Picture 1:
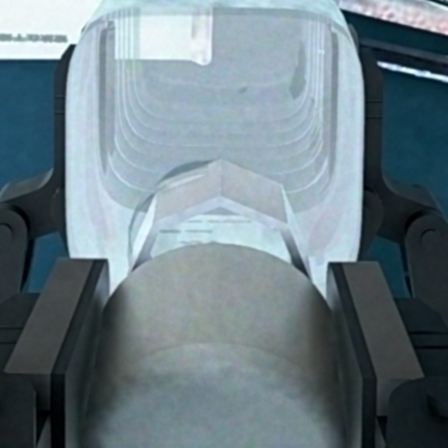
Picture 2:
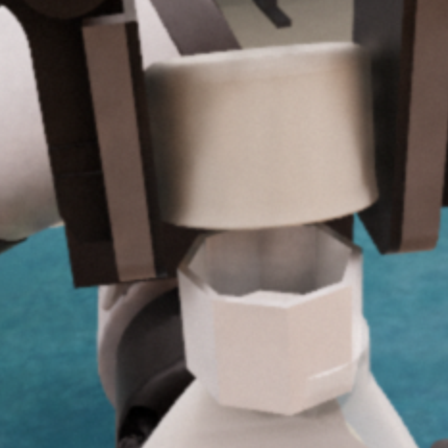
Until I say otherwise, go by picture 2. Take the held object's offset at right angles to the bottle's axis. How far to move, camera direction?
5 mm toward the camera.
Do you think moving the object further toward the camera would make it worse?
No
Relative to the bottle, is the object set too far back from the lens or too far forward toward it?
Too far back from the lens, 5 mm.
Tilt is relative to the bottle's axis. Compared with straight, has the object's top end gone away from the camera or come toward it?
Away
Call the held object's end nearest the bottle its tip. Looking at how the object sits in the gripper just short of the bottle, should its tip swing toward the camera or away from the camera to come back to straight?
Its tip should swing 13° away from the camera.
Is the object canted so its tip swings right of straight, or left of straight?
Right
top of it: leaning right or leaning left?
left
